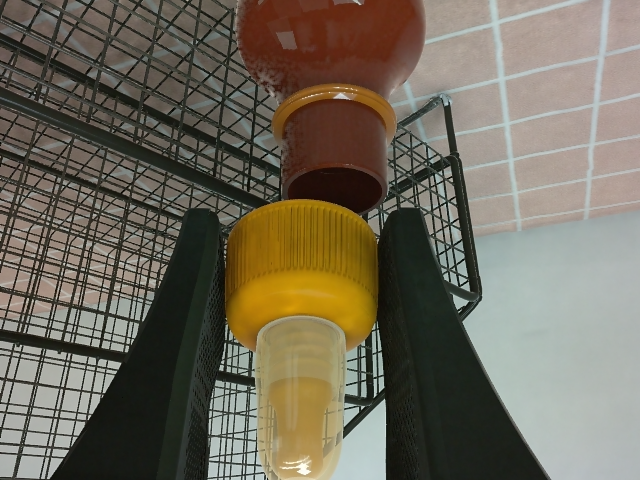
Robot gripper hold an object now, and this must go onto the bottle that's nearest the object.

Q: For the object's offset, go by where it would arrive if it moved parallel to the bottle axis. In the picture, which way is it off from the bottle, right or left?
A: left
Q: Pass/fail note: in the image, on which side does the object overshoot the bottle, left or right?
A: Left
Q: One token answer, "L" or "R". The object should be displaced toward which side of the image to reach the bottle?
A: R
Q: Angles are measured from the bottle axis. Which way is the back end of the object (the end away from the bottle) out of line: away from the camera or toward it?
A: Toward it
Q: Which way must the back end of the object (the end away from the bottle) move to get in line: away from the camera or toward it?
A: Away from the camera
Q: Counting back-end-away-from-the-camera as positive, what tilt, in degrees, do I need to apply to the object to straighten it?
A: 12 degrees
